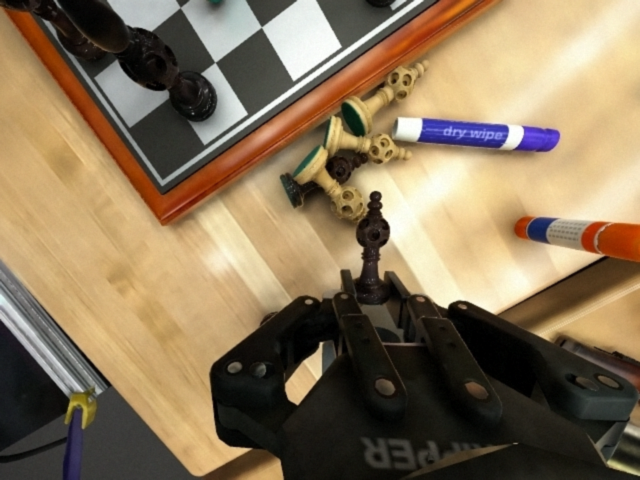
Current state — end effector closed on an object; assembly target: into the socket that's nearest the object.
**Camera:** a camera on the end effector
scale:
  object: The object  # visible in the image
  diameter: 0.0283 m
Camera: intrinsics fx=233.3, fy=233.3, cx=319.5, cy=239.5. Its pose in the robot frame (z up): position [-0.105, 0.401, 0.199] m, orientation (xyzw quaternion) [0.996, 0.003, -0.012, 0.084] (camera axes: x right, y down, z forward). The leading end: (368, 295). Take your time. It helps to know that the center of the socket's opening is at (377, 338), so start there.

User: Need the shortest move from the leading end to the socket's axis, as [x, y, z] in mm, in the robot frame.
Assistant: [5.6, 0.0, 7.7]

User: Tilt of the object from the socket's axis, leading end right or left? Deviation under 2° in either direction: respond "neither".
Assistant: neither

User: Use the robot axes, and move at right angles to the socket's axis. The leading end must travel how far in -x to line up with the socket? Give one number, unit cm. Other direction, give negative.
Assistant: -0.56

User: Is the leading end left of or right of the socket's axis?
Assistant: Left

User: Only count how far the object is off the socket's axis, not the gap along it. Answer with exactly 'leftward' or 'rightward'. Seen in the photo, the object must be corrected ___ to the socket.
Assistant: rightward

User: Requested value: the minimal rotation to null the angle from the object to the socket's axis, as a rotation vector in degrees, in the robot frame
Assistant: [-3, 0, 0]

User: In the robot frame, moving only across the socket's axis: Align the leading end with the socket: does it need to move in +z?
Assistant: Yes

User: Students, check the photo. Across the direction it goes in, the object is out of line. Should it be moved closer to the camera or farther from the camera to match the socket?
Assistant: Closer

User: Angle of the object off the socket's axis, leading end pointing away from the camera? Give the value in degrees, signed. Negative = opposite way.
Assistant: 3

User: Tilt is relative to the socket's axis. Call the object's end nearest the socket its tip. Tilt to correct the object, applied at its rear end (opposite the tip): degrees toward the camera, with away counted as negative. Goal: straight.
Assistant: -3°

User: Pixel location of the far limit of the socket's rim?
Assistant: (377, 326)

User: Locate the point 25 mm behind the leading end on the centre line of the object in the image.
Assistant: (370, 260)

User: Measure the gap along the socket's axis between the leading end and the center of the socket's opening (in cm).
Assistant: 2.65

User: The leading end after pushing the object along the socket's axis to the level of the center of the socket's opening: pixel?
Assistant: (366, 331)
